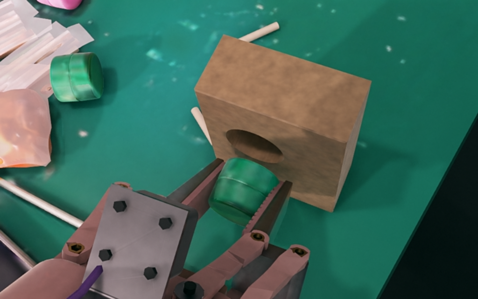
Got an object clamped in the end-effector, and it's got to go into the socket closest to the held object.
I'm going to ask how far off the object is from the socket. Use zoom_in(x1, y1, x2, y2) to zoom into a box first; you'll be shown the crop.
zoom_in(190, 90, 340, 240)
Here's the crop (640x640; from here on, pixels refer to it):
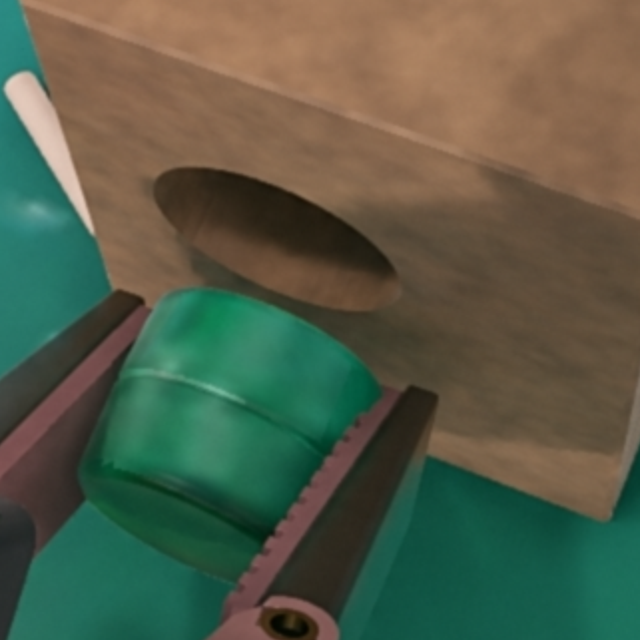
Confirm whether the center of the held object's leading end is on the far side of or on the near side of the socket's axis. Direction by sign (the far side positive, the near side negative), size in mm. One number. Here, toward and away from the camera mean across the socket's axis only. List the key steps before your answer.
Leading end at [274, 349], socket at [275, 240]
Gap along the axis ≈ 10.5 mm
Pushed straight in, it lands at [306, 278]
Its miss has a component of 20.9 px to the far side
Scale that way ≈ 2.86 px/mm
Offset = 20.9 / 2.86 = 7.3 mm
So: +7.3
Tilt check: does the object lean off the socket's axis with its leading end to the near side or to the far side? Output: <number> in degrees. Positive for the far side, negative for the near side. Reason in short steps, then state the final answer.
Leading end at [274, 349]
20 mm back along its center line: [206, 487]
If it were straight, that would be at [209, 489]
The difference has a component of 0.2 px to the near side
At about 2.13 px/mm, that's 0.2 / 2.13 = 0.1 mm
Its rear end leans asin(0.1 / 20) = 0° that way
So: 0
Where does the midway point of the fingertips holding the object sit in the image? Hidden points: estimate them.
[255, 414]
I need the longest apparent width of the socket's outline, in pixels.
270 px
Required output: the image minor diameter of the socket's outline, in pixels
97 px
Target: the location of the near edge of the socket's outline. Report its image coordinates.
[296, 193]
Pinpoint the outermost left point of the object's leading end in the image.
[161, 294]
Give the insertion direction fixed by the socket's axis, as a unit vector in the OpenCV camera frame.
[0.41, -0.84, 0.35]
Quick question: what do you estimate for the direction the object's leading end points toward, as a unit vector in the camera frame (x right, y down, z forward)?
[0.42, -0.84, 0.35]
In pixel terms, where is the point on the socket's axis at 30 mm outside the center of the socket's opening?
[176, 451]
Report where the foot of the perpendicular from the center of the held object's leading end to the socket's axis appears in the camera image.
[241, 312]
